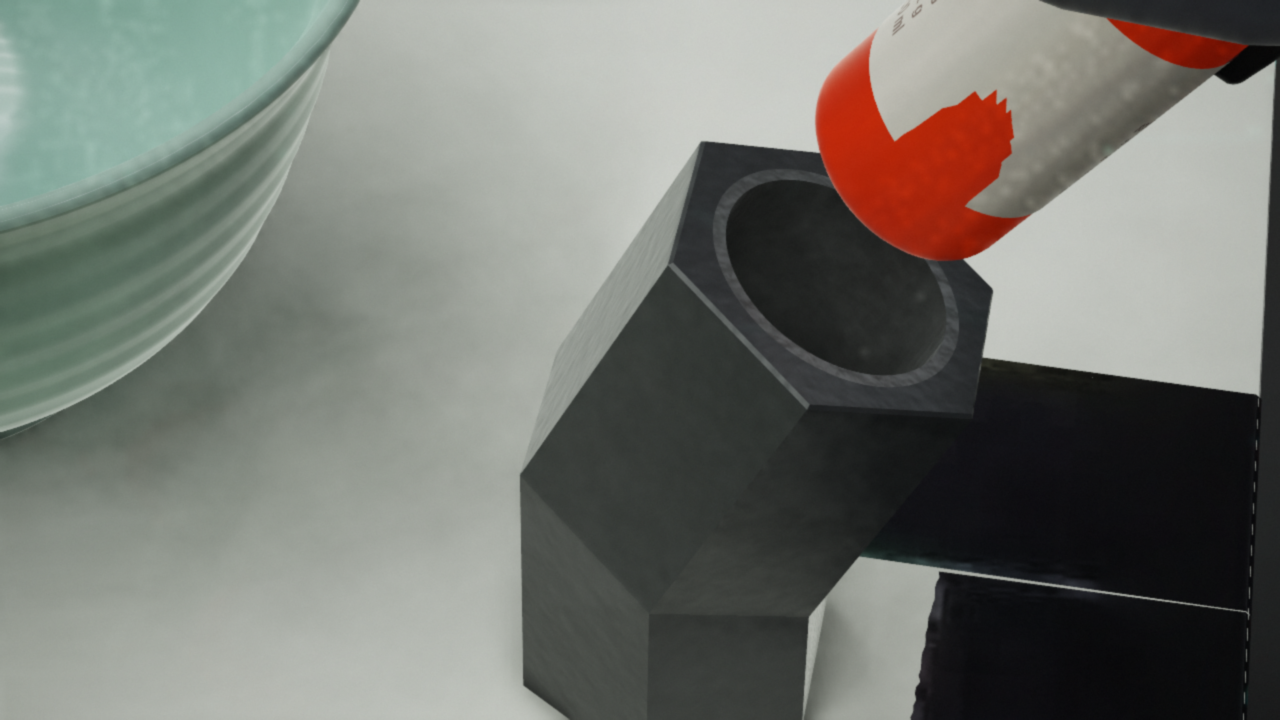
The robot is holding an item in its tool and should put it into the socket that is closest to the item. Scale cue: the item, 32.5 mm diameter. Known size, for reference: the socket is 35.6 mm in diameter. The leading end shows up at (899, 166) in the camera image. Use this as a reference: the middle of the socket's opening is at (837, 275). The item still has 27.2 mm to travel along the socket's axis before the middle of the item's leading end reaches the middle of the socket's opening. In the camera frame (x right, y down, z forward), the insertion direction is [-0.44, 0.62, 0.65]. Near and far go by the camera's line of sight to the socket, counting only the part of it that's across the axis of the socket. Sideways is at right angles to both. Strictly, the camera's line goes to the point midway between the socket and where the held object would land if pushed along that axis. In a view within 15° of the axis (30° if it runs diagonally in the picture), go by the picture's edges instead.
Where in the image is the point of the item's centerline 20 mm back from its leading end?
(990, 91)

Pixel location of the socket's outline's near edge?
(789, 339)

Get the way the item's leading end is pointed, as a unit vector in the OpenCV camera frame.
[-0.55, 0.46, 0.70]

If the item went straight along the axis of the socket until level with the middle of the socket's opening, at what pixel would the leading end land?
(804, 293)

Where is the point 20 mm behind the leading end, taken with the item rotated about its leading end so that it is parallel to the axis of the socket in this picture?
(973, 67)

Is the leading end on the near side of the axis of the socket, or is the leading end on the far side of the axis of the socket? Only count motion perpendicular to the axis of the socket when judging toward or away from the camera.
near side

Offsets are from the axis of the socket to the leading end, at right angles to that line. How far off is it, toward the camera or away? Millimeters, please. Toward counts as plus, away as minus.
+7.7 mm

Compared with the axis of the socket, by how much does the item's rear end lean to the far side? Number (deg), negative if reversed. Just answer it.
-4
